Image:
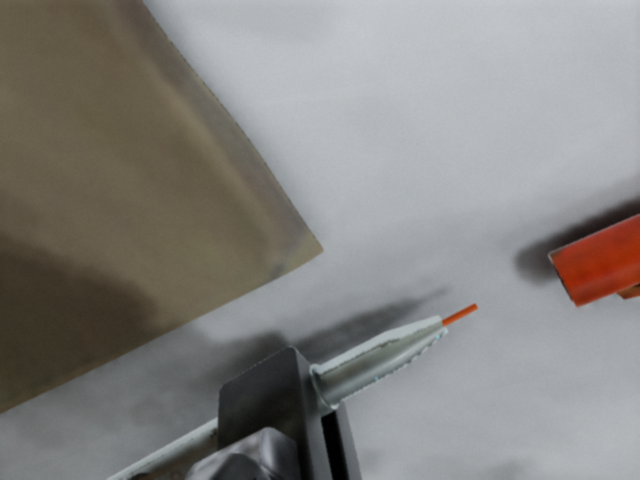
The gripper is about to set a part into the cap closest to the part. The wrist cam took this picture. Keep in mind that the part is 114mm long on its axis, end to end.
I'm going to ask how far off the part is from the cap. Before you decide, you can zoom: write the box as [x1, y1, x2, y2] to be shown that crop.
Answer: [330, 120, 640, 430]
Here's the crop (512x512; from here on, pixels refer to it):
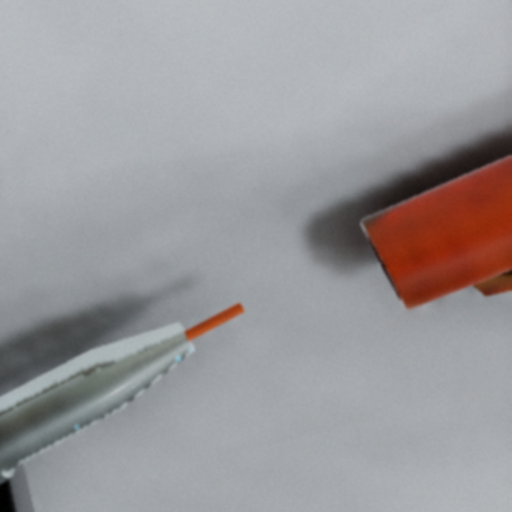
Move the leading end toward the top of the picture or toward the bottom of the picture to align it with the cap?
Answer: down
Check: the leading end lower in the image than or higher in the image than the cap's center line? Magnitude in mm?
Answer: higher, 1.9 mm
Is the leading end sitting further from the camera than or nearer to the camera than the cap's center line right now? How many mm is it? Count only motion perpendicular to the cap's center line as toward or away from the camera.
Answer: Hard to tell from this view: probably between 11.0 mm nearer and 12.0 mm further. I'd look again from closer, or from another side.
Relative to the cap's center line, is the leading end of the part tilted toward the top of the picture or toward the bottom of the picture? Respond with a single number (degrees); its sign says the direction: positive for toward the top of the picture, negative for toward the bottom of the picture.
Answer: 5
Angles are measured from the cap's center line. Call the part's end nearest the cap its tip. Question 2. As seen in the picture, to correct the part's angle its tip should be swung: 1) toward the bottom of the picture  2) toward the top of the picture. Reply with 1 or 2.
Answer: 1
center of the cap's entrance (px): (382, 265)
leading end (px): (242, 306)
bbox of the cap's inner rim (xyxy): [364, 230, 401, 300]
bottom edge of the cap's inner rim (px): (401, 300)
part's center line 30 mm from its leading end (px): (42, 413)
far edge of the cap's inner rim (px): (381, 265)
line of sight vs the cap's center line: 88 deg
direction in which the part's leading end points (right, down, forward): [0.83, -0.51, -0.22]
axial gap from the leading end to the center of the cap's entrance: 17.3 mm
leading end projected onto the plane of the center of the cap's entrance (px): (376, 250)
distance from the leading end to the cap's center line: 4.5 mm
